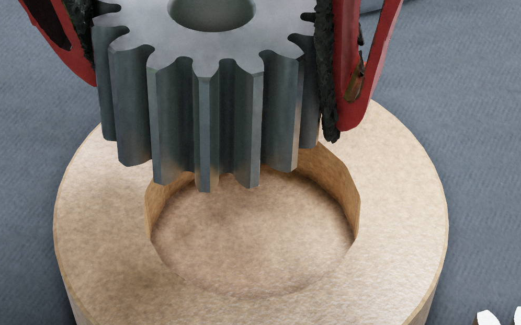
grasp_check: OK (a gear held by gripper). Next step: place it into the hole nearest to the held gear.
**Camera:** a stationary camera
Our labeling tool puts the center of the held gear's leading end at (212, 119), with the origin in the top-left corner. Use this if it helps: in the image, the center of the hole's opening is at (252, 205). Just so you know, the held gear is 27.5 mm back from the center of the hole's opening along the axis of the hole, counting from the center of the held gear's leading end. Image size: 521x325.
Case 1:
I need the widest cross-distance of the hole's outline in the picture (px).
216 px
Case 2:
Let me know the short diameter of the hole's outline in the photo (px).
175 px
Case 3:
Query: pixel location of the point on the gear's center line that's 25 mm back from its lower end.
(211, 8)
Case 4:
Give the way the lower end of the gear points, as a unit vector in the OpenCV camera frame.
[-0.06, 0.73, 0.69]
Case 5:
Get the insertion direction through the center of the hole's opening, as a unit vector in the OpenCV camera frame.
[-0.04, 0.60, 0.80]
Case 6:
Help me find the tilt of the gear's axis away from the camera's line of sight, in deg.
51°
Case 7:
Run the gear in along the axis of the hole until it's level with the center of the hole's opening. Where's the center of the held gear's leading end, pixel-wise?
(216, 203)
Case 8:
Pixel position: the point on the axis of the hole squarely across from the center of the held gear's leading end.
(252, 121)
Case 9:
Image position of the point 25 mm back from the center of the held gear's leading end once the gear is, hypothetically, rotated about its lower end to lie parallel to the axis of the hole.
(207, 23)
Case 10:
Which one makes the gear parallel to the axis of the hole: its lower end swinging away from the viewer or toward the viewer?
away
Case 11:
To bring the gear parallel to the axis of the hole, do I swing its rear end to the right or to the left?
left
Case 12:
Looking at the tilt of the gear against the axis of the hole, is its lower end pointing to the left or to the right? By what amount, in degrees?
left, 2°
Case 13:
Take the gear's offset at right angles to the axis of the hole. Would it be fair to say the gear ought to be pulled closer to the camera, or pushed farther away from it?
pulled
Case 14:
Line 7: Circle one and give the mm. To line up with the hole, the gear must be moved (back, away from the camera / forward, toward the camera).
Forward, toward the camera, 0.8 mm
